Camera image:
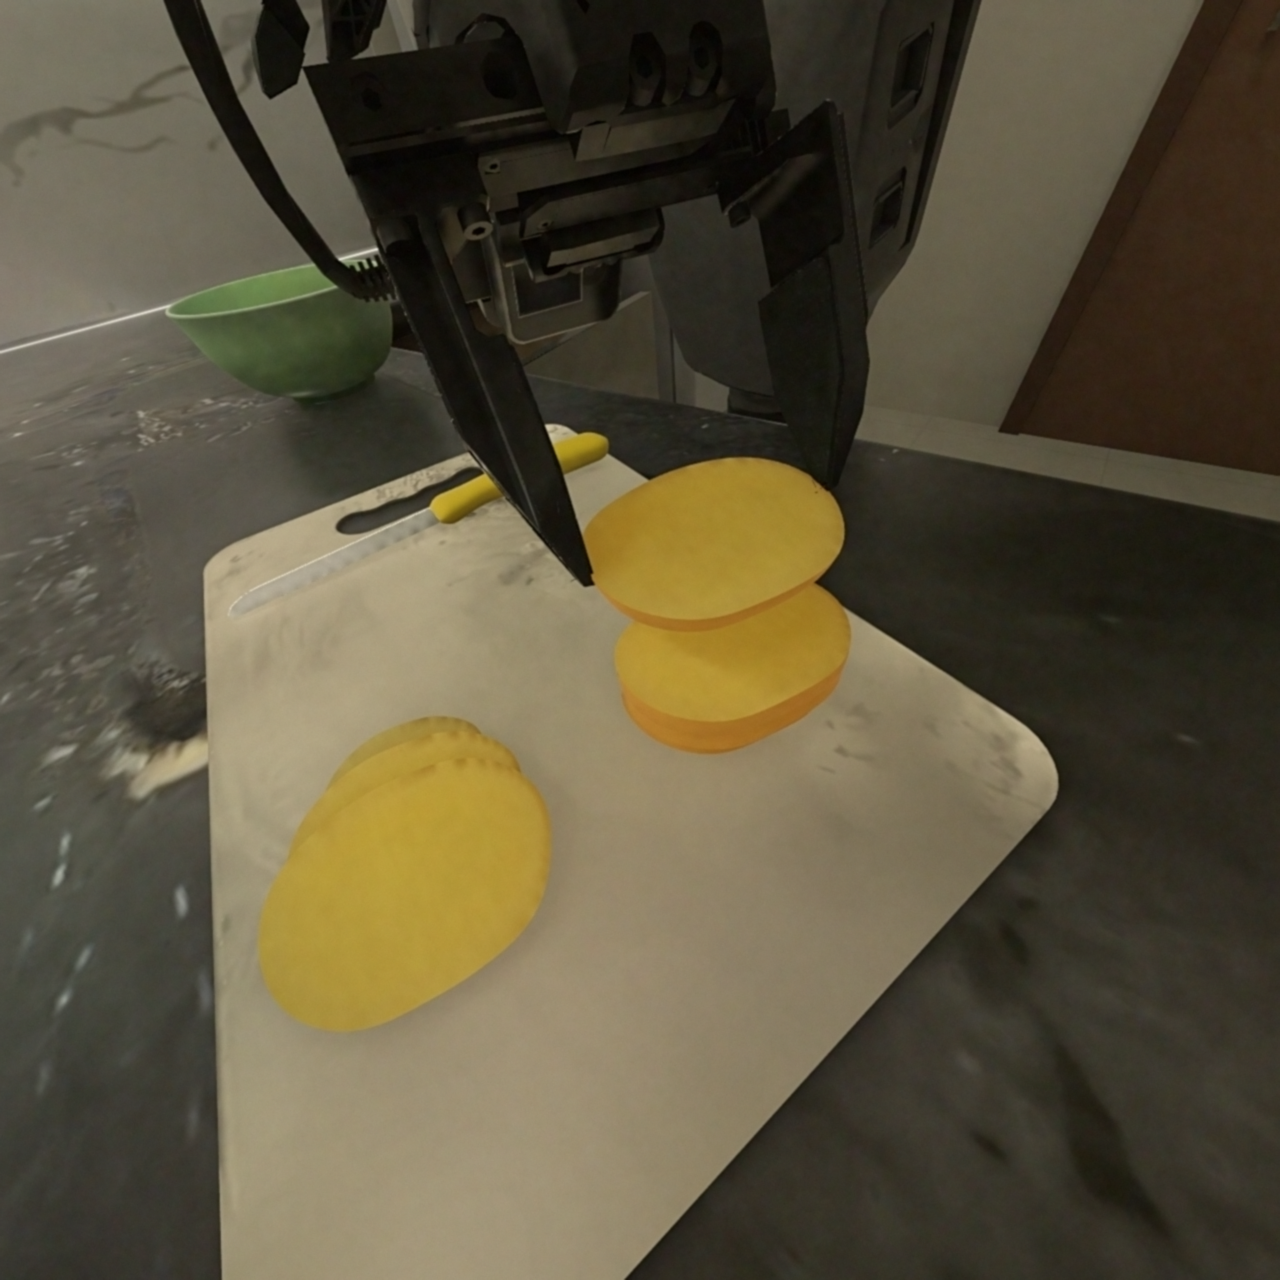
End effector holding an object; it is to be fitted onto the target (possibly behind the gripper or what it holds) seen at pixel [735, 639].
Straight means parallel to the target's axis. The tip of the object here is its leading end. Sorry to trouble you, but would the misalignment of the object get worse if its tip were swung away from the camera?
Yes
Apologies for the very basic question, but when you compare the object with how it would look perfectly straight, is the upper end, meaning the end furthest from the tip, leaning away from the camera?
No
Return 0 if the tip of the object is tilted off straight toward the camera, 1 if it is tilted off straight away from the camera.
1
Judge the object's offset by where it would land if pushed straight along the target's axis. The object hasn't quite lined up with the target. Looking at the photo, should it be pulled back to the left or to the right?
It should be pulled back to the right.
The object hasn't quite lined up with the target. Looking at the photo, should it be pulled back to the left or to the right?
It should be pulled back to the right.
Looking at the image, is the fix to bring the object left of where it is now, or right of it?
The fix is to bring it right.
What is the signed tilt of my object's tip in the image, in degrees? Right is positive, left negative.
-6°
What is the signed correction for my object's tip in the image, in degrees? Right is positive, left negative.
6°
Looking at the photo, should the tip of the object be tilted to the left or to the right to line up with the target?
To the right.
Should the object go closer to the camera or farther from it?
Closer
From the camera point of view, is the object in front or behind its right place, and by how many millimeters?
Behind, 11.1 mm
